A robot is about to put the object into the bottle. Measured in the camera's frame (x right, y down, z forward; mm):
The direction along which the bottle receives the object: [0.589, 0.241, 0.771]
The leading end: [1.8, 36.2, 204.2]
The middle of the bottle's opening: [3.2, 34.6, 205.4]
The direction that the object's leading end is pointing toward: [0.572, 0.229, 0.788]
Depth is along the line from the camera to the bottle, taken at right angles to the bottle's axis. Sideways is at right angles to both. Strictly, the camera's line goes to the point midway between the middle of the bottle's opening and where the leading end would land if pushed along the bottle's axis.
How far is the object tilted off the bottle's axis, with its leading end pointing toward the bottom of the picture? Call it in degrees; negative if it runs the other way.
-1
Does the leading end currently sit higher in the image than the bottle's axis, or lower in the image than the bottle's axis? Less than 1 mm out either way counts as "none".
lower
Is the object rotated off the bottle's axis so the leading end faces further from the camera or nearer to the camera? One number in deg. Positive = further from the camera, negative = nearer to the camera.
1
